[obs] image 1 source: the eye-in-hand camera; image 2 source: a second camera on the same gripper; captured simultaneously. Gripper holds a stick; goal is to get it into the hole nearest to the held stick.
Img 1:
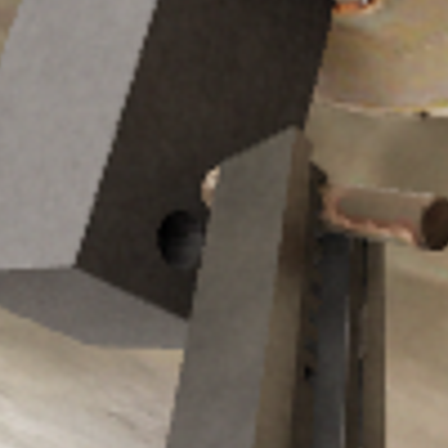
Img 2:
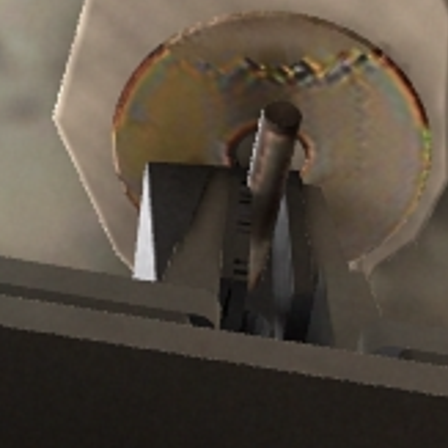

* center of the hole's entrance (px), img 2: (247, 326)
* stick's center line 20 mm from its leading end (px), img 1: (309, 203)
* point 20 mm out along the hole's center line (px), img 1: (279, 232)
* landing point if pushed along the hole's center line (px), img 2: (241, 299)
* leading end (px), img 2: (245, 277)
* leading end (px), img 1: (219, 189)

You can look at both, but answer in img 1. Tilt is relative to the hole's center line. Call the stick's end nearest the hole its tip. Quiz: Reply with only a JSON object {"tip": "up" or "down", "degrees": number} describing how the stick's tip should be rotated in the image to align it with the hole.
{"tip": "down", "degrees": 9}

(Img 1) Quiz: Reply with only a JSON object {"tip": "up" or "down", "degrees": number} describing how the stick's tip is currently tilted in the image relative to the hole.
{"tip": "up", "degrees": 9}

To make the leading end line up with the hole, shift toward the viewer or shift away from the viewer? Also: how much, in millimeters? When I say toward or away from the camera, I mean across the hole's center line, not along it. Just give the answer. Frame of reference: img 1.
3 mm toward
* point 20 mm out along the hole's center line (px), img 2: (265, 245)
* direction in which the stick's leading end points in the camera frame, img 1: [-0.58, -0.08, 0.81]

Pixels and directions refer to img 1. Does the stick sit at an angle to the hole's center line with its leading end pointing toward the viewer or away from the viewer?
away

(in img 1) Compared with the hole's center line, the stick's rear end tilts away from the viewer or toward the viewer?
toward
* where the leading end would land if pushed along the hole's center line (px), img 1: (192, 192)
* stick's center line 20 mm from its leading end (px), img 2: (261, 208)
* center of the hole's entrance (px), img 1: (181, 240)

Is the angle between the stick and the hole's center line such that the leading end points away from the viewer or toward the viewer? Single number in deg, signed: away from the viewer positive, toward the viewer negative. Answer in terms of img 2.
12

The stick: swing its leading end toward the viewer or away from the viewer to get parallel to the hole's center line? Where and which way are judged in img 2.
toward
